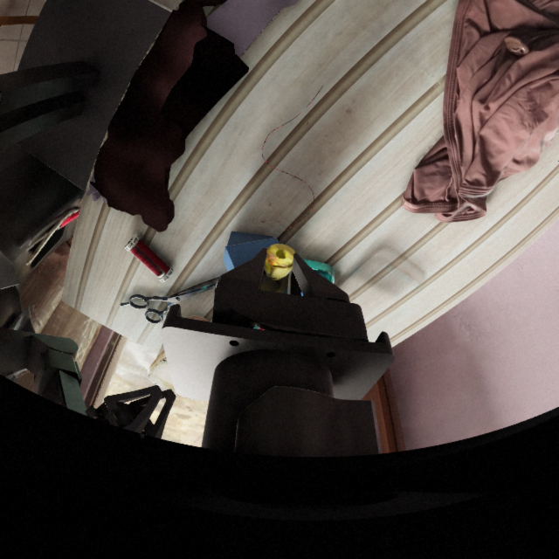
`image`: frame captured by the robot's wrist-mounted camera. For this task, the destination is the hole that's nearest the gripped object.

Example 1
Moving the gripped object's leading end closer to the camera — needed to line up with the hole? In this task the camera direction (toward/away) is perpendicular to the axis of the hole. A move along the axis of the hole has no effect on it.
yes
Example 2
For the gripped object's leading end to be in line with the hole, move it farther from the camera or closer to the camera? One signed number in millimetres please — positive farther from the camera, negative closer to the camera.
-4
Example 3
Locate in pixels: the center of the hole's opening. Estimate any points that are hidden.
[266, 277]
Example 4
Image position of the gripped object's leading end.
[274, 273]
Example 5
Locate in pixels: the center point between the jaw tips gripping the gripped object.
[278, 257]
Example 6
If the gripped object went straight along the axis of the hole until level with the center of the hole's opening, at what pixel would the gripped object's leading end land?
[273, 276]
